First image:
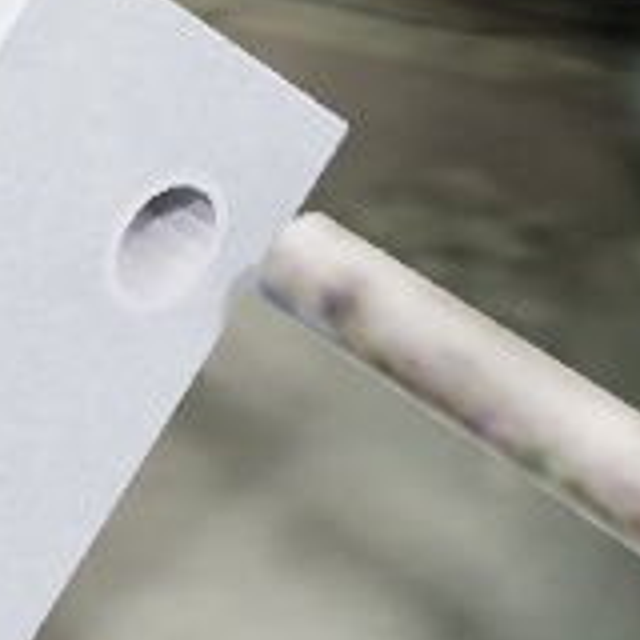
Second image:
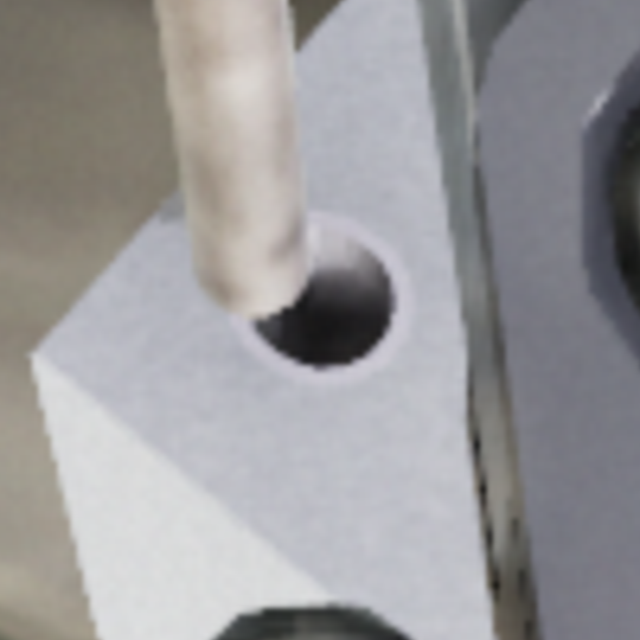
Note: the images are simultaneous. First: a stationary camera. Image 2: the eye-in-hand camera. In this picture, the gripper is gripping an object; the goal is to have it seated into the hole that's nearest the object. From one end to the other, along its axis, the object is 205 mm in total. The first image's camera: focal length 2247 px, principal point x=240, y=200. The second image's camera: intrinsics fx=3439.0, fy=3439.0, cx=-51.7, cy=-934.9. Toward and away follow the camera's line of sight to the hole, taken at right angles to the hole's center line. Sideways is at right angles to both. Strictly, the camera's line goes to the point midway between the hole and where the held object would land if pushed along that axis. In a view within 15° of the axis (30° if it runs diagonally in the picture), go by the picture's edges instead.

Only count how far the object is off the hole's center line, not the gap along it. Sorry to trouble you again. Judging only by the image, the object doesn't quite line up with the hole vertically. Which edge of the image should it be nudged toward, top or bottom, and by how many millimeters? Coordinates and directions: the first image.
Bottom, 4.0 mm

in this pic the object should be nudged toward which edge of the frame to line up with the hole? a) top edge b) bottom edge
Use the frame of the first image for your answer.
b

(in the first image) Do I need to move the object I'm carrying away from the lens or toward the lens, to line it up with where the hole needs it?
I need to move it toward the lens.

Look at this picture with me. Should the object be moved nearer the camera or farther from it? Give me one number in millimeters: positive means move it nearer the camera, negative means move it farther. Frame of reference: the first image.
+1.3 mm
